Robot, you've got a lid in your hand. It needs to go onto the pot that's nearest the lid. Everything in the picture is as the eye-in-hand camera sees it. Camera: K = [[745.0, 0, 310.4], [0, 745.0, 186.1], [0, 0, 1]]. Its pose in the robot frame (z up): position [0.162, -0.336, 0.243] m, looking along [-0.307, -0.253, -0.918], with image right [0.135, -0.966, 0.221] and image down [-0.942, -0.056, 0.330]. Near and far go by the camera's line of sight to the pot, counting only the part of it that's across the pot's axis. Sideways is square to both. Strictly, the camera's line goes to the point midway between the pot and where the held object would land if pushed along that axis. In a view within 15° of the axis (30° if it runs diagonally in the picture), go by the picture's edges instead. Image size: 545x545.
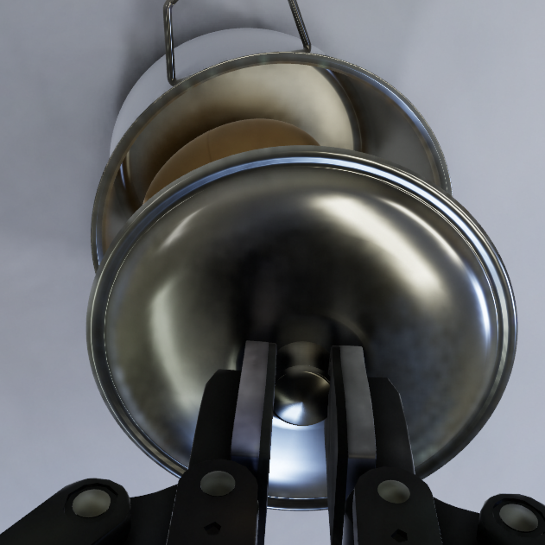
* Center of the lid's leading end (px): (302, 347)
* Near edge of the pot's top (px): (209, 65)
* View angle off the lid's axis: 35°
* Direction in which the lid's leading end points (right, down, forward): [-0.01, -0.39, 0.92]
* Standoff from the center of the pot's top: 31 mm
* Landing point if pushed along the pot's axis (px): (277, 285)
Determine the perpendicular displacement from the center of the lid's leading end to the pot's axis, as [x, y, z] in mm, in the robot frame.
[14.2, 0.8, 0.0]
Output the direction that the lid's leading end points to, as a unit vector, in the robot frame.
[0.08, -0.20, -0.98]
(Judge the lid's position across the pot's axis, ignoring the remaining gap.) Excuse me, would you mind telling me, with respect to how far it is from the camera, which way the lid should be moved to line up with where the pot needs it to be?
Nearer the camera
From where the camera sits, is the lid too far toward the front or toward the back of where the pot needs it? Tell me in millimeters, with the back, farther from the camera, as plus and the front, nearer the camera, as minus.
+13 mm
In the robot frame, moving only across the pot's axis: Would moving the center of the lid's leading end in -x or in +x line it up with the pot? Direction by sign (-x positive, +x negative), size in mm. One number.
-14
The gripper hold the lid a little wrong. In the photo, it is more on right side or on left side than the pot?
Left side
